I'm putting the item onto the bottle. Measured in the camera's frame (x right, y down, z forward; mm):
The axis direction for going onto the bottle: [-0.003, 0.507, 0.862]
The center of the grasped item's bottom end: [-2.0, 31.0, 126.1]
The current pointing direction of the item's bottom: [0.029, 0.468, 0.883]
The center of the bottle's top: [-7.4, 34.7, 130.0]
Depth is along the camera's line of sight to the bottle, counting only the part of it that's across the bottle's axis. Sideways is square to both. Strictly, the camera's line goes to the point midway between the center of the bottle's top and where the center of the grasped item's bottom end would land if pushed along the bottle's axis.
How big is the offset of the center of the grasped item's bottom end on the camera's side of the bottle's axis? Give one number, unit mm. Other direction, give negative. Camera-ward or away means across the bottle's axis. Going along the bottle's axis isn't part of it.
-0.6
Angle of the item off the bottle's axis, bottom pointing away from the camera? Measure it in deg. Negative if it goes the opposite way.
+2
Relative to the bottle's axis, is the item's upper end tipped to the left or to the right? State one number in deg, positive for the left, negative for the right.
+2
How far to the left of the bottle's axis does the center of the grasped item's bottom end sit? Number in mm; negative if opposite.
-5.5
